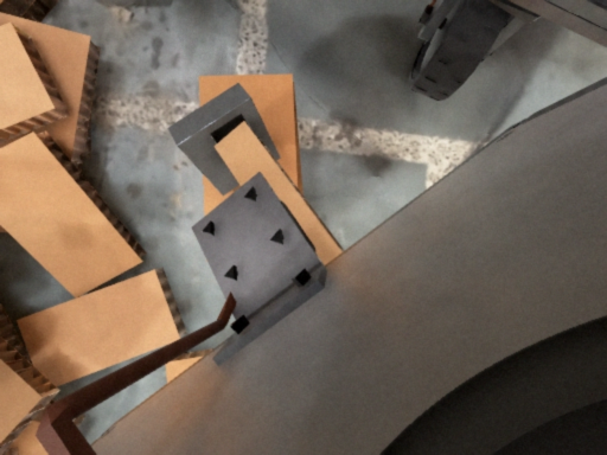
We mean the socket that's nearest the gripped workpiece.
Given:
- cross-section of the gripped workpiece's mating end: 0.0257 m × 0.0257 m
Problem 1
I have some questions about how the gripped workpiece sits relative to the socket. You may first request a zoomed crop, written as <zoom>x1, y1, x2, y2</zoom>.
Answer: <zoom>180, 80, 300, 200</zoom>
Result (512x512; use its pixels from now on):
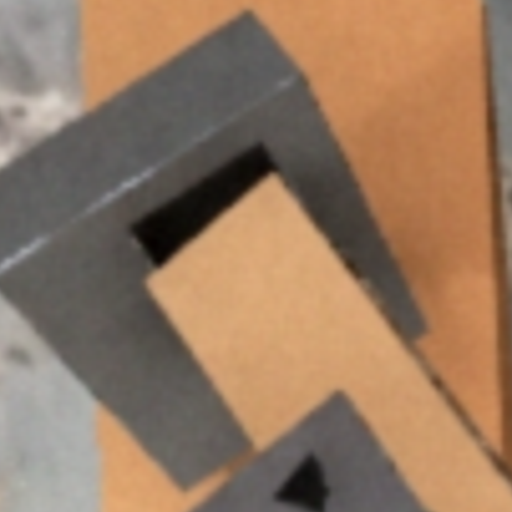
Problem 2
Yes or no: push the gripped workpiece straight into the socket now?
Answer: No. Swing the gripped workpiece's rear end 12.0 degrees nearer to the camera, pivoting on its leading end. Twist it 9.7 degrees clockwise, as seen from its rear end. Then guide it straight in.
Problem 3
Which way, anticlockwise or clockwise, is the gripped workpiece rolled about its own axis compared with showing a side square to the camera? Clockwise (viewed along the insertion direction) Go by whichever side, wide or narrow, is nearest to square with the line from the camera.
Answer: anticlockwise
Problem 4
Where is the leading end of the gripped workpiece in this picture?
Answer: [249, 264]
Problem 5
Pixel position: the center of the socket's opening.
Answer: [234, 242]
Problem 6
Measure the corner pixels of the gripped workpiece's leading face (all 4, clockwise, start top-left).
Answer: [144, 281], [273, 171], [344, 249], [227, 346]
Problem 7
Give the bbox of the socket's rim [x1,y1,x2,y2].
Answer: [123, 136, 334, 338]
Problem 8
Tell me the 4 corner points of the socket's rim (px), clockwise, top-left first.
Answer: [123, 230], [268, 136], [334, 253], [204, 338]
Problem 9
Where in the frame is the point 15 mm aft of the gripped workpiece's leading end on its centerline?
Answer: [296, 330]
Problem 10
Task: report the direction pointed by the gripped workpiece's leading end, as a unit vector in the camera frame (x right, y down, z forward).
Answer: [-0.55, -0.77, 0.31]
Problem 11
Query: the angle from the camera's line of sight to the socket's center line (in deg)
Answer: 39.8
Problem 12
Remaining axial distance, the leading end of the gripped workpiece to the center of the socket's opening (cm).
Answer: 0.58 cm
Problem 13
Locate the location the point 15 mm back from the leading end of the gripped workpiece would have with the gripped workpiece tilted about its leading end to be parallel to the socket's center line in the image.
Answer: [287, 319]
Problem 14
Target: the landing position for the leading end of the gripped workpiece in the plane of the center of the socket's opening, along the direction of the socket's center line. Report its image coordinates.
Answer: [235, 244]
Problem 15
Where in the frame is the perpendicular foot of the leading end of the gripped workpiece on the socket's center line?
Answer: [248, 263]
